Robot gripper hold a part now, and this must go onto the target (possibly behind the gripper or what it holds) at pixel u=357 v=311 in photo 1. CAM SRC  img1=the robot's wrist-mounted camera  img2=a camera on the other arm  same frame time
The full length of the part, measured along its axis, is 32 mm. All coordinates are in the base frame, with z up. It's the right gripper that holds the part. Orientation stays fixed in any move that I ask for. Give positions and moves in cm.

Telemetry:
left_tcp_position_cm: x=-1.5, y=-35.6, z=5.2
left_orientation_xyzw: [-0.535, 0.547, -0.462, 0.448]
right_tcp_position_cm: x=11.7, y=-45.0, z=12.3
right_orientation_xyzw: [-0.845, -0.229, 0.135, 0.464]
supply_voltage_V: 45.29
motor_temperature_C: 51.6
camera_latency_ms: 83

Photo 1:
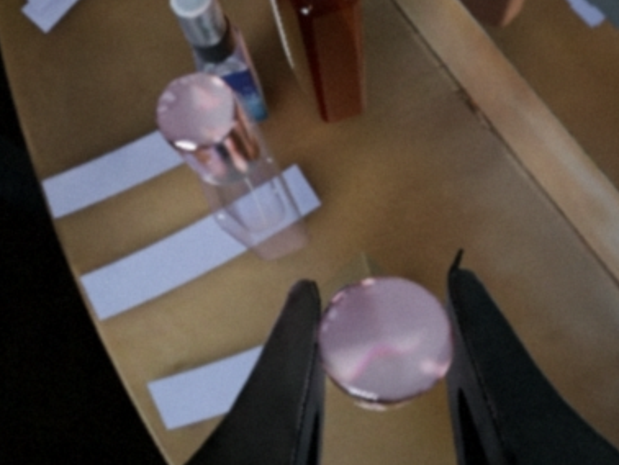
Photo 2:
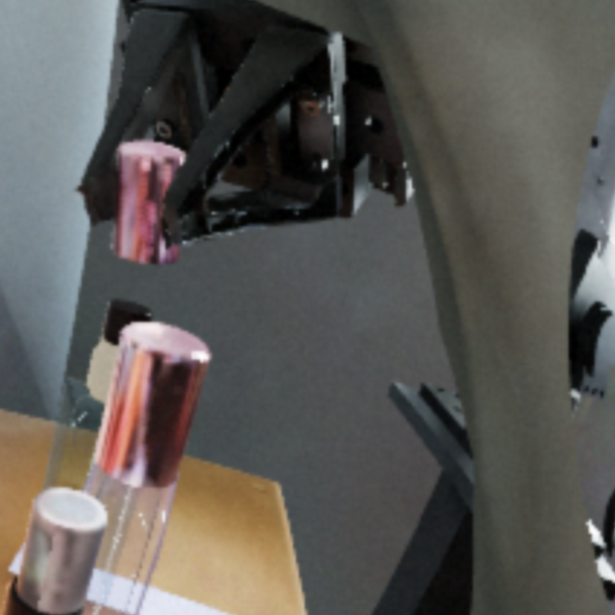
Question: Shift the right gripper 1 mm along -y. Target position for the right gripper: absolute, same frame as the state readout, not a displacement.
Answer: x=11.7, y=-45.1, z=12.3
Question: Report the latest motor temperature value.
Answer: 51.6 C
